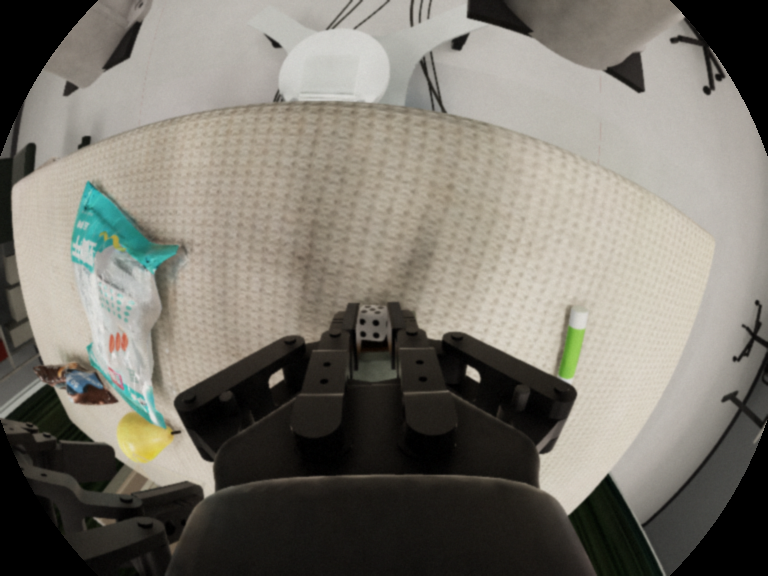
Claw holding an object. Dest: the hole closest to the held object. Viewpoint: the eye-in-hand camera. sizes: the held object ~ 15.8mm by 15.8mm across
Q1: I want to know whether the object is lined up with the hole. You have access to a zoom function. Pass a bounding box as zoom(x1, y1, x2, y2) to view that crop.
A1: zoom(320, 280, 420, 380)
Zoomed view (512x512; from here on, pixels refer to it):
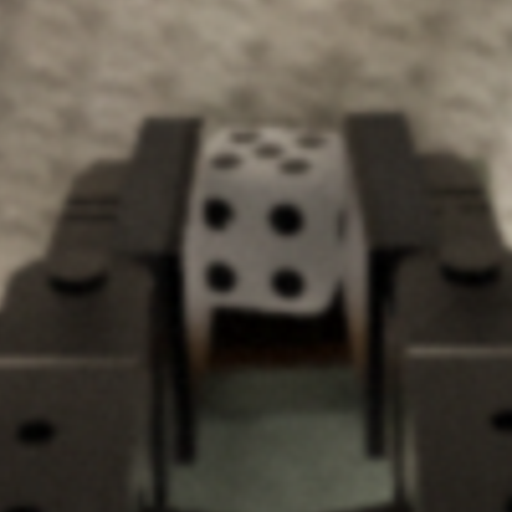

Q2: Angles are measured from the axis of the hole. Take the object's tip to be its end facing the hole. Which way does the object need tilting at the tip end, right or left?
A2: Right

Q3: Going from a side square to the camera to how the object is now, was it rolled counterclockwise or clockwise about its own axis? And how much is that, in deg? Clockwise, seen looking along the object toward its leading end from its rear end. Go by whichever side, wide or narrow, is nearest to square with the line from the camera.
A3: Clockwise, 14.8°

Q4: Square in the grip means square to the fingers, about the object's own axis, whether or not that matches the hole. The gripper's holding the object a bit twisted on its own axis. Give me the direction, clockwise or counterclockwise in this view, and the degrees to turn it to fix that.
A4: Counterclockwise, 14.1°

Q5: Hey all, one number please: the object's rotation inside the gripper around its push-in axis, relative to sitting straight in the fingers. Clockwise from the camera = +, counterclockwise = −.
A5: 14.1°

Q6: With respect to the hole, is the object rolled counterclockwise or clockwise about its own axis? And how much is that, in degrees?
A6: Clockwise, 9.7°

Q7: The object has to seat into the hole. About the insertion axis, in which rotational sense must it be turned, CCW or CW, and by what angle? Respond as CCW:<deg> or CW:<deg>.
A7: CCW:9.7
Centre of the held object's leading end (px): [272, 283]
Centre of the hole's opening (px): [272, 317]
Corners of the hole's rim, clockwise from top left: [196, 281], [361, 273], [358, 358], [173, 365]
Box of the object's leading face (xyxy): [185, 247, 354, 322]
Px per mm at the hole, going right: 8.9
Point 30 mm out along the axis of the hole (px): [245, 64]
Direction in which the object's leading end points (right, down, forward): [0.01, 0.95, 0.30]
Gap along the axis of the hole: 4.1 mm
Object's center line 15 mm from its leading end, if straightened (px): [259, 158]
